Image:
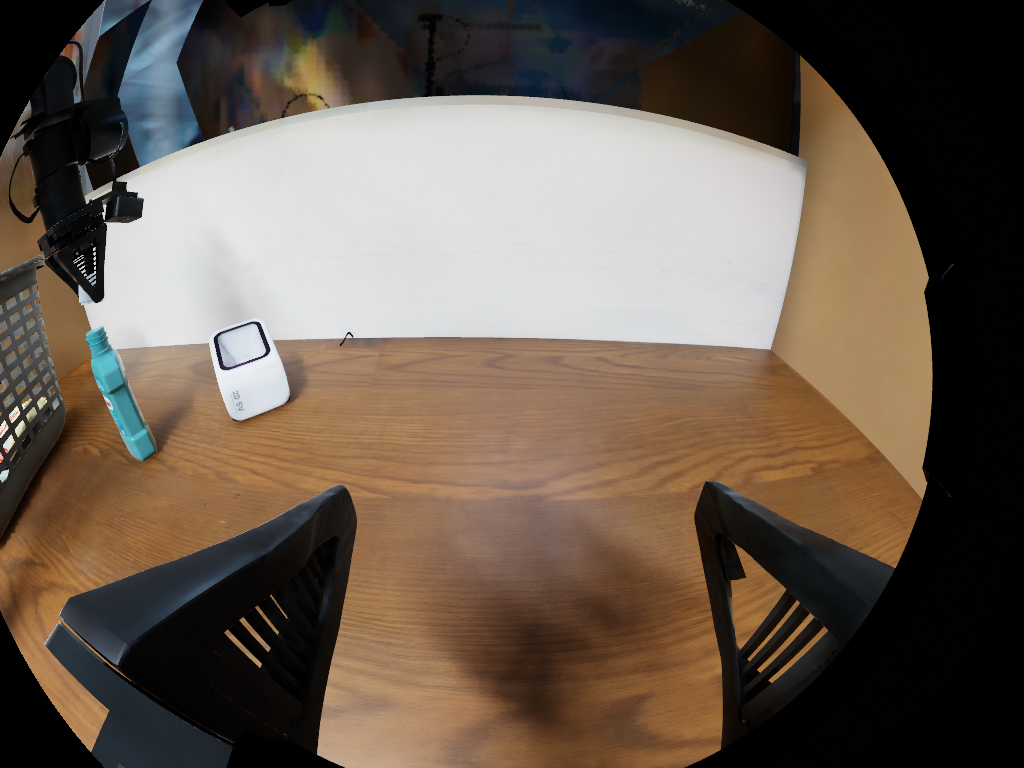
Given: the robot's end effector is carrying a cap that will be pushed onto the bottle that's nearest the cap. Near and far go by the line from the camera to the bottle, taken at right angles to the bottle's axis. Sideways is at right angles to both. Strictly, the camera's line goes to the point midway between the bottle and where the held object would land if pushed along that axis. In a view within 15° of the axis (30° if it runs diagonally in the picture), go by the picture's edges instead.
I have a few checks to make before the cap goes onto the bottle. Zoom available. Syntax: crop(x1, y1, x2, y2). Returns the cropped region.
crop(40, 260, 140, 360)
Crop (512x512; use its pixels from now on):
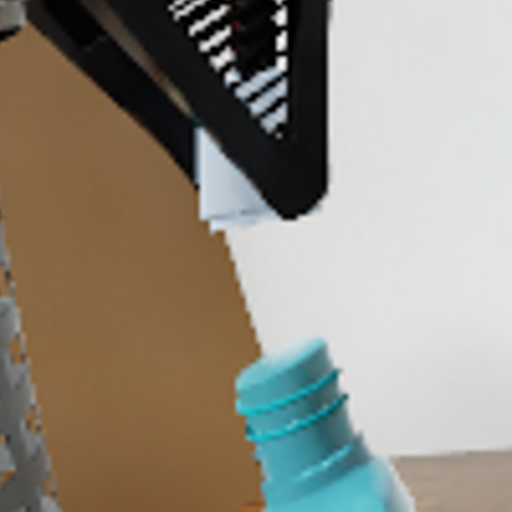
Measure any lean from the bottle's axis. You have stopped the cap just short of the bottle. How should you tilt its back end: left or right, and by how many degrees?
Left, 14°
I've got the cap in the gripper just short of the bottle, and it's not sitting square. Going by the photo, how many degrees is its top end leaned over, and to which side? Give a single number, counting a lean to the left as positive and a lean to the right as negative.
-14°
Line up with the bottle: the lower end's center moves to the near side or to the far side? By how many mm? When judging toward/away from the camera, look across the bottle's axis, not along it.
Can't tell exactly from this view: somewhere between 25.0 mm to the near side and 4.0 mm to the far side. I'd look again from closer, or from another side.
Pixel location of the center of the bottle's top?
[279, 357]
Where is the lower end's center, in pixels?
[265, 221]
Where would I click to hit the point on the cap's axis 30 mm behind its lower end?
[260, 85]
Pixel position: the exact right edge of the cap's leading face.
[322, 211]
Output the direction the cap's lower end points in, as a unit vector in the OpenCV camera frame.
[-0.06, 0.96, 0.27]
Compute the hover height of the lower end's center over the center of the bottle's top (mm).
29.7 mm
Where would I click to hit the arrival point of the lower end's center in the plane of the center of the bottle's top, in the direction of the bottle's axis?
[301, 345]
